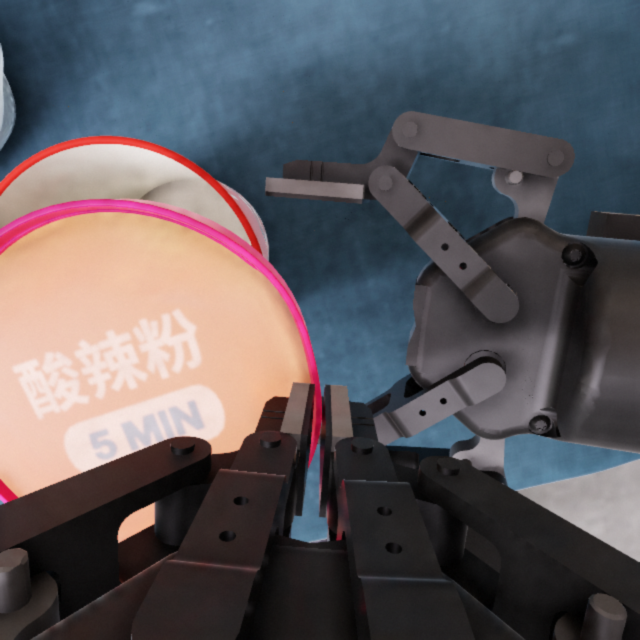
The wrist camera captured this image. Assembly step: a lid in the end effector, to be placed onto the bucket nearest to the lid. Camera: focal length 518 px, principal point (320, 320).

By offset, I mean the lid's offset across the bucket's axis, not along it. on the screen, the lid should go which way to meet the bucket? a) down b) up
b

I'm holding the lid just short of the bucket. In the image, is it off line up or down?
down

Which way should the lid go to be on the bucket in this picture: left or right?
left

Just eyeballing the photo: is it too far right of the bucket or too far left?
It's too far right.

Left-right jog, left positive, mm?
15 mm
